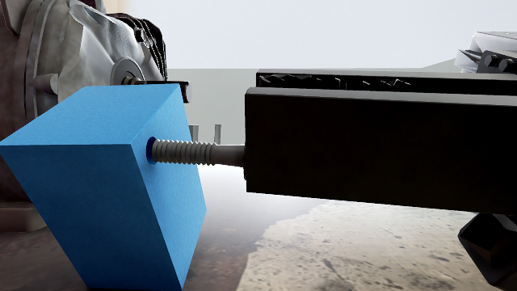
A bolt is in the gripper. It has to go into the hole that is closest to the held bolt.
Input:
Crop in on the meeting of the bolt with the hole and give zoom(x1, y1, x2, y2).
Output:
zoom(90, 50, 250, 210)
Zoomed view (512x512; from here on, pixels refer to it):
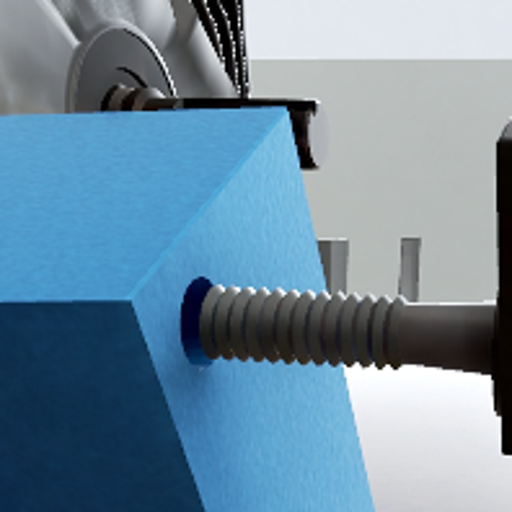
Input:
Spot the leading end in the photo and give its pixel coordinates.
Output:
(216,322)
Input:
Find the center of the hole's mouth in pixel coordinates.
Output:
(202,323)
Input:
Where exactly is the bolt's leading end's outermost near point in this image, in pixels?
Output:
(199,322)
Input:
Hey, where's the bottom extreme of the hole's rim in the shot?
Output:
(202,370)
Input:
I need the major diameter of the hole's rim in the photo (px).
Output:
93
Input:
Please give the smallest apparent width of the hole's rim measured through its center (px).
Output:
43
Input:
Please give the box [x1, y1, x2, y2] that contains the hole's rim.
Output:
[179, 276, 222, 370]
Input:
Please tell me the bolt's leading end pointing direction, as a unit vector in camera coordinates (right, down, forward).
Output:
[-0.99, -0.06, 0.09]
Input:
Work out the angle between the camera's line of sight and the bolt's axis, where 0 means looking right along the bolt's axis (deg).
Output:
65.7
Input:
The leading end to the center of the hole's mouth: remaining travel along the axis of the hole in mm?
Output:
1.8 mm
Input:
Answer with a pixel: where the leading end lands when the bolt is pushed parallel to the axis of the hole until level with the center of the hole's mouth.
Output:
(199,322)
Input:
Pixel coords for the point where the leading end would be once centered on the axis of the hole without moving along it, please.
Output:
(218,323)
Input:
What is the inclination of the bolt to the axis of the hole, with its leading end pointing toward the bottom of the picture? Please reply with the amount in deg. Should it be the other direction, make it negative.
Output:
-3.7
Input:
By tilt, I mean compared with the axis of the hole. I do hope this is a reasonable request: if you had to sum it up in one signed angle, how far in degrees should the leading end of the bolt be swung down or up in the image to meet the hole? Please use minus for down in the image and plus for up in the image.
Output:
-3.7°
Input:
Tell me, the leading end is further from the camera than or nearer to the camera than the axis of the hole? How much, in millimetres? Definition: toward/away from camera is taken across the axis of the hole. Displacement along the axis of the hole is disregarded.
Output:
0.6 mm nearer
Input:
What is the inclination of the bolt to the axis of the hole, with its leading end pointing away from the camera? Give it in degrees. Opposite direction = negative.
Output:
-0.4
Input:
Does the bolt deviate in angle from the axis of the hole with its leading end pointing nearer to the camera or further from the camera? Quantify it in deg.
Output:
0.4 degrees nearer
